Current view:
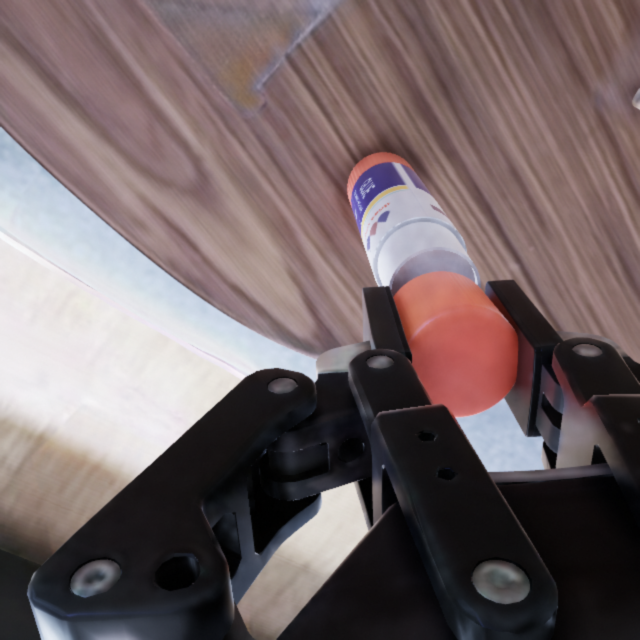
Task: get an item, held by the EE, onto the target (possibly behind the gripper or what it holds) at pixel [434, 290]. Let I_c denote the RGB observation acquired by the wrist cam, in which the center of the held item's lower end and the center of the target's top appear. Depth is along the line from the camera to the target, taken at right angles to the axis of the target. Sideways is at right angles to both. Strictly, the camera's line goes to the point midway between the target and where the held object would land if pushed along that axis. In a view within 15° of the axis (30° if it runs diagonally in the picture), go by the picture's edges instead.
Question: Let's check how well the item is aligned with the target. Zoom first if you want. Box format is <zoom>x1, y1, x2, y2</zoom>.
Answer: <zoom>310, 200, 560, 450</zoom>
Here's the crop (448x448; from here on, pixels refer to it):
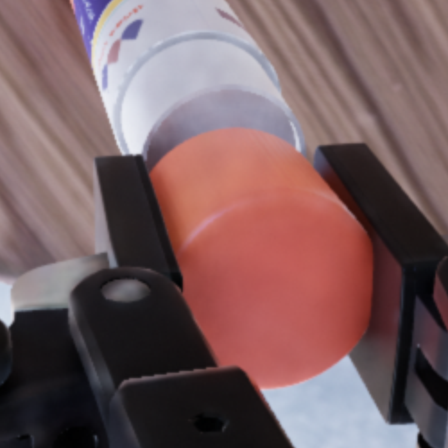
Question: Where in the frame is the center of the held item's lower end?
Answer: [228, 219]
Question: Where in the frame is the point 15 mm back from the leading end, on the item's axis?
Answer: [253, 261]
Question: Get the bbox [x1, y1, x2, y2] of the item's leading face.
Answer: [132, 127, 323, 307]
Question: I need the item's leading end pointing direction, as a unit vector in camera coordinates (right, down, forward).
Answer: [-0.05, -0.35, 0.93]
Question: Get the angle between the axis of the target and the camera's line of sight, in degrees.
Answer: 27
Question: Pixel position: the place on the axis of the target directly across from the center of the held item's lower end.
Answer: [232, 181]
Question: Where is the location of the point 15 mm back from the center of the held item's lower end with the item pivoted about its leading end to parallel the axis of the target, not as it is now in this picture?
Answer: [253, 272]
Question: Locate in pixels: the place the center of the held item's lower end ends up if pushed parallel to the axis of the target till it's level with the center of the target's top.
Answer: [219, 200]
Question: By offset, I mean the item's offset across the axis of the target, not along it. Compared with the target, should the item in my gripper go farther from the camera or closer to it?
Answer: It should go closer to the camera.
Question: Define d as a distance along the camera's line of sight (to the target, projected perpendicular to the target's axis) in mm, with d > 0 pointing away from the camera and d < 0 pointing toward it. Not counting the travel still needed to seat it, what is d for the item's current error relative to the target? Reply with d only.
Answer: 5
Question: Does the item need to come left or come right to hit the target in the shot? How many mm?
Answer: Right, 3 mm
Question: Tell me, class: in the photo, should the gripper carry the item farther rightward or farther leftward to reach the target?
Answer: It should carry it farther rightward.
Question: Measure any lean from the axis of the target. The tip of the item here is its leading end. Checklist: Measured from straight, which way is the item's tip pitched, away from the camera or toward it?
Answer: The tip is pitched 5° away from the camera.
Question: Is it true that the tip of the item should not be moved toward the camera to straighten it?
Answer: No
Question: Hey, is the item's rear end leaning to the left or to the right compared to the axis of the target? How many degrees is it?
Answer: 2 degrees right
